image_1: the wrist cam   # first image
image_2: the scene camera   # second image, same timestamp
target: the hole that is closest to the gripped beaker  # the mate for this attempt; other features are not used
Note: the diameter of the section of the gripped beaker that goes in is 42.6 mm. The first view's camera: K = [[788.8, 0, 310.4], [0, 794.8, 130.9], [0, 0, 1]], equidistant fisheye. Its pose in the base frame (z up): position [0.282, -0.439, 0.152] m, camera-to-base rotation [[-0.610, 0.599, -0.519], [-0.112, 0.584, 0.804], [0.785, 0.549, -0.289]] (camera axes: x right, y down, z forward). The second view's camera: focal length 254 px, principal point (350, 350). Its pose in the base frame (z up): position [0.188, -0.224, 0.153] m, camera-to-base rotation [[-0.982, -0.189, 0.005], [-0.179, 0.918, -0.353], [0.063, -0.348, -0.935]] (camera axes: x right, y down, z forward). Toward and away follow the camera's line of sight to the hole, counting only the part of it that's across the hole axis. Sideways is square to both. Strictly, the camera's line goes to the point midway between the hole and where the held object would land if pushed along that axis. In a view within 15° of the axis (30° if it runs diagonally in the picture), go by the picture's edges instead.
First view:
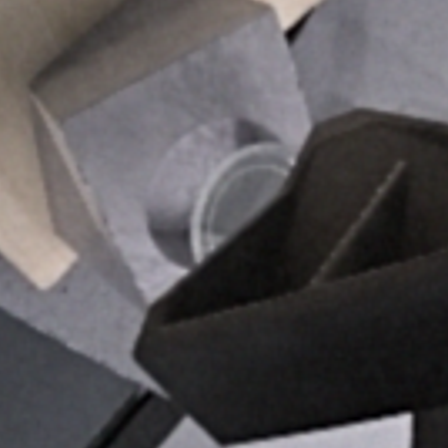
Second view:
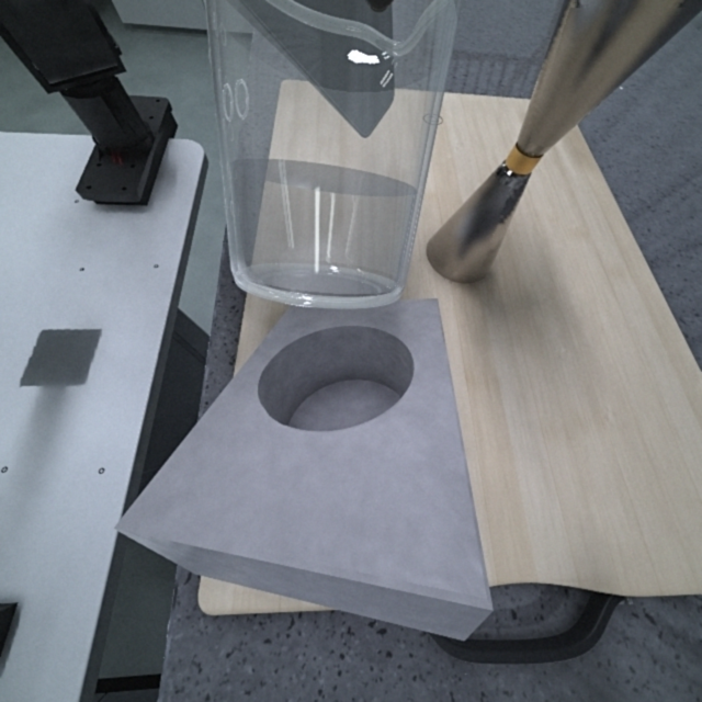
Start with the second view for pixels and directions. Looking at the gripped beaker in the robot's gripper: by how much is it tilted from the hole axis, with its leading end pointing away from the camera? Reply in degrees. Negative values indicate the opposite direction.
-7

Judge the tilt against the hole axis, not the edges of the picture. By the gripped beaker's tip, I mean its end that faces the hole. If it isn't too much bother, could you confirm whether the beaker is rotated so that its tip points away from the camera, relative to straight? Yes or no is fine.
No

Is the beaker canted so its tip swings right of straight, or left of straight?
Left

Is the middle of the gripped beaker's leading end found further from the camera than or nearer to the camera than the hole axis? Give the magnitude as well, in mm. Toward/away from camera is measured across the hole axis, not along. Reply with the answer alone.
3.3 mm further

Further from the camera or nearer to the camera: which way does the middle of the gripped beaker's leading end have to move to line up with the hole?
nearer
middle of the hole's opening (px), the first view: (222, 198)
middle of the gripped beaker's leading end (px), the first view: (258, 224)
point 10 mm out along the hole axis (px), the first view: (238, 212)
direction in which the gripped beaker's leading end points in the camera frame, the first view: [-0.61, -0.04, 0.79]
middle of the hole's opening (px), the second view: (334, 366)
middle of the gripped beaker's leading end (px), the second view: (321, 287)
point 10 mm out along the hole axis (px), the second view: (328, 339)
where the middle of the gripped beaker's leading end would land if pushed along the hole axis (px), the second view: (337, 359)
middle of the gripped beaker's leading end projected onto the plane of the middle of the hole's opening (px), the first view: (218, 188)

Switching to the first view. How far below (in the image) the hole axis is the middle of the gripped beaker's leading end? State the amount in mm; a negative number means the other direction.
-1.2
